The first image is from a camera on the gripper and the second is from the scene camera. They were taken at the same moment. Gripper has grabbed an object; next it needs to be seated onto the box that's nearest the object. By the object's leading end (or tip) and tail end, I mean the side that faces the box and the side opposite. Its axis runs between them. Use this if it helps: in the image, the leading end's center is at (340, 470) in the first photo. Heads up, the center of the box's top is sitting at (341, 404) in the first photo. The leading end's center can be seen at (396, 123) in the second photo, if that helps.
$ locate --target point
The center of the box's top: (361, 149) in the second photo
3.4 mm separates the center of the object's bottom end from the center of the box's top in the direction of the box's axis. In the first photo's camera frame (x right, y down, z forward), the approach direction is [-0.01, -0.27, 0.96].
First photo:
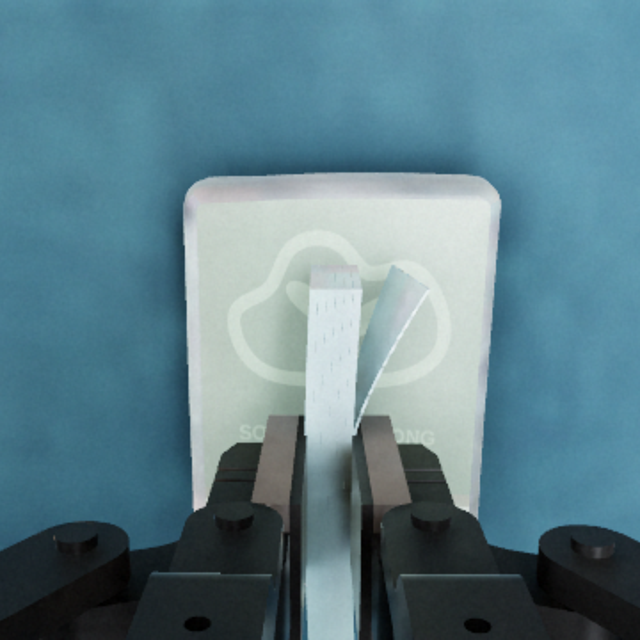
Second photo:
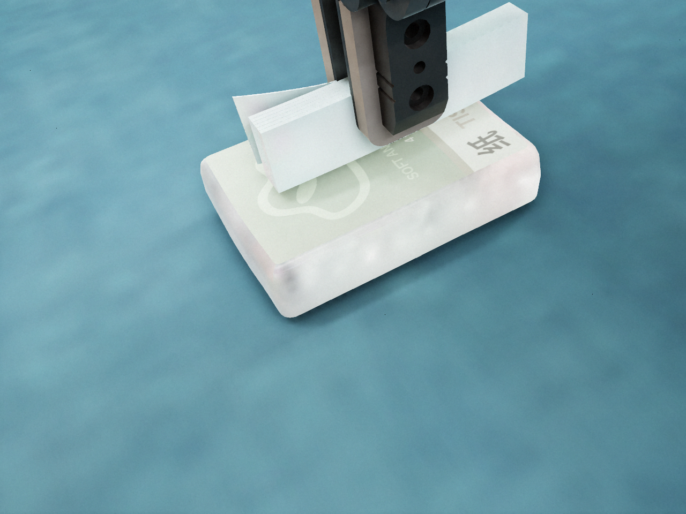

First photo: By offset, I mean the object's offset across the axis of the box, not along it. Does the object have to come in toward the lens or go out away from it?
in
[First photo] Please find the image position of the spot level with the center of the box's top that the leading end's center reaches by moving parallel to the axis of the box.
(339, 462)
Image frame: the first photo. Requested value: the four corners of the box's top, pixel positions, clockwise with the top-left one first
(193, 197), (492, 197), (471, 586), (205, 588)
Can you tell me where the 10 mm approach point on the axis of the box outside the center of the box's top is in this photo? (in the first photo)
(344, 425)
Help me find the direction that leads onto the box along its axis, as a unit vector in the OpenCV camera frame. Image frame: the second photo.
[0.15, 0.68, 0.72]
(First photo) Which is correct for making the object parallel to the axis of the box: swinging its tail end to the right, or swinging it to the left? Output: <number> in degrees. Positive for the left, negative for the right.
-1
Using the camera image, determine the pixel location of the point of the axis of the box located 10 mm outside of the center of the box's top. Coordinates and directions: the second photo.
(356, 118)
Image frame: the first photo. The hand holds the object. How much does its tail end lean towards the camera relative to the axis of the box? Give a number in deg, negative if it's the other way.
1
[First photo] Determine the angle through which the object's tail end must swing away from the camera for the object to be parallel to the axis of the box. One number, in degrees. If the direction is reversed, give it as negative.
1
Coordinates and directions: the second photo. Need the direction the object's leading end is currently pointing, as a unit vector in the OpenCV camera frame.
[0.15, 0.66, 0.74]
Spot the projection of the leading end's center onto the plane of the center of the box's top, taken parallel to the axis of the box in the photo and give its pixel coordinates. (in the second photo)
(398, 133)
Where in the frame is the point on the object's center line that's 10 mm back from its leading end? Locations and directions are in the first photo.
(342, 494)
